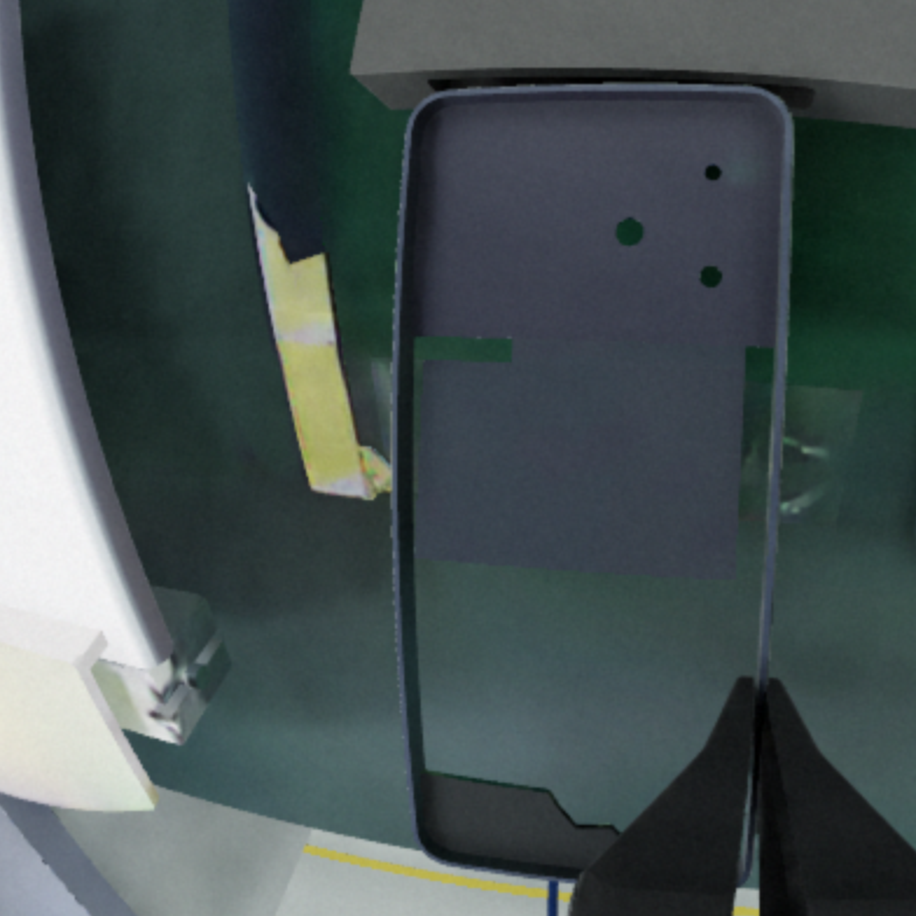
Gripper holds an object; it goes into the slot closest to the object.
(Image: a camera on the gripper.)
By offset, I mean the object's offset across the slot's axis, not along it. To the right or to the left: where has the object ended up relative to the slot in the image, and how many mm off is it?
To the left, 4.1 mm

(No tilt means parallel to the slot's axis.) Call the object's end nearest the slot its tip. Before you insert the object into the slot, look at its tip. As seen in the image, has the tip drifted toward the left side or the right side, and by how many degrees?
The left side, 1.8 degrees

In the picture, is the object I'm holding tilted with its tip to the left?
Yes

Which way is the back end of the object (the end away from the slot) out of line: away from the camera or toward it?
Away from the camera

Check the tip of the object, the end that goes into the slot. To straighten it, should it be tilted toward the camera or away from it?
Away from it

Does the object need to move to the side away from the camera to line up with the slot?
Yes

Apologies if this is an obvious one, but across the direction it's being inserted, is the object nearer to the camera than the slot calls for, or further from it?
nearer

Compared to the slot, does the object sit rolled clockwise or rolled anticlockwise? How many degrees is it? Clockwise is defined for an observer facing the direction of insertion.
Anticlockwise, 0.9 deg

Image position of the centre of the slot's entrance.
[617, 88]

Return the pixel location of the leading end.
[597, 87]

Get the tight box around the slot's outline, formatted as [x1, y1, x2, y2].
[424, 79, 816, 109]

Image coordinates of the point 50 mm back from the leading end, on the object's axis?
[583, 339]

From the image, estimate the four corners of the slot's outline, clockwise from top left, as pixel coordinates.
[424, 79], [816, 88], [810, 109], [443, 99]

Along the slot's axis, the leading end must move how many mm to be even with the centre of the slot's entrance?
4.2 mm

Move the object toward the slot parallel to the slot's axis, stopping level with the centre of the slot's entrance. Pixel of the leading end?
[599, 68]

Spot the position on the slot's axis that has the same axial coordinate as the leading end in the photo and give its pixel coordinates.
[615, 106]

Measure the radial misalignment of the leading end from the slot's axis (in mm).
10.9 mm
